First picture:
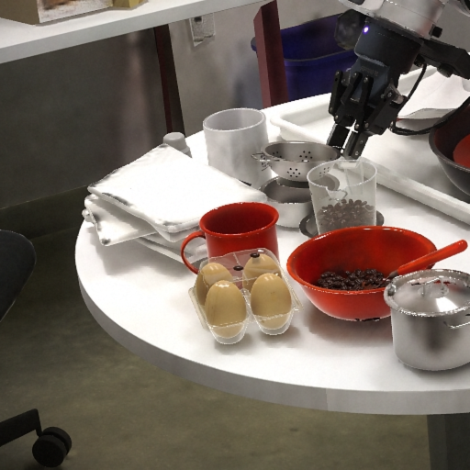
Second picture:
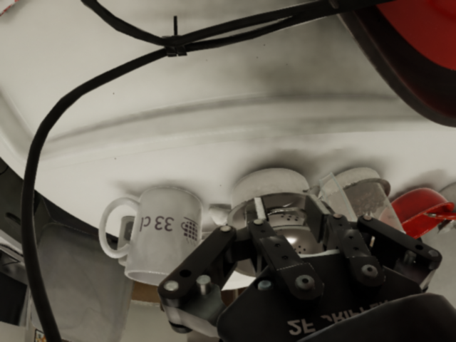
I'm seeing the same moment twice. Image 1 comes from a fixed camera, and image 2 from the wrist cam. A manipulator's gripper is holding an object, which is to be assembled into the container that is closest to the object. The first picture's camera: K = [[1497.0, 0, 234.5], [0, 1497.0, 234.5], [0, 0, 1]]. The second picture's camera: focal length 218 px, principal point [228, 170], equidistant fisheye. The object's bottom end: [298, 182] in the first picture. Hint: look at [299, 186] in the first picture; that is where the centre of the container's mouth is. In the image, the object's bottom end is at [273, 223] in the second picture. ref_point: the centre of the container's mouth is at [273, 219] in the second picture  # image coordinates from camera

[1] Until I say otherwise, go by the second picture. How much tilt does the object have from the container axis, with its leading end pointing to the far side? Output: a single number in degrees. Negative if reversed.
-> 11
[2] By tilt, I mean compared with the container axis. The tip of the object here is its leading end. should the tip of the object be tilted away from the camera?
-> no
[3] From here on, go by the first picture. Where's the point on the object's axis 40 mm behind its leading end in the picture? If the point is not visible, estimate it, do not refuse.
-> [300, 151]
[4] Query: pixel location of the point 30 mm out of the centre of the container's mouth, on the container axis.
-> [297, 164]
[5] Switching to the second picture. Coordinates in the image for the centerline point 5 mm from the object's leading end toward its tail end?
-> [274, 227]
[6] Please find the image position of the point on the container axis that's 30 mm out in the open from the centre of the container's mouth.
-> [277, 245]
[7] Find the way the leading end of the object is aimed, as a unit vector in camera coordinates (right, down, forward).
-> [0.02, -0.63, 0.78]
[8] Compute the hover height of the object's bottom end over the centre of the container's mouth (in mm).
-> 5.6 mm
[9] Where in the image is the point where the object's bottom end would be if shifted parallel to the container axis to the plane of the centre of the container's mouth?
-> [273, 219]
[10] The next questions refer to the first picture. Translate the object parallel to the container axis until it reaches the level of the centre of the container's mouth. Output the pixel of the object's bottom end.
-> [299, 186]
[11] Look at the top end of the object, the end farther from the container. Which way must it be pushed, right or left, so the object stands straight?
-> Left
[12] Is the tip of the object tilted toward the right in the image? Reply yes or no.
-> no
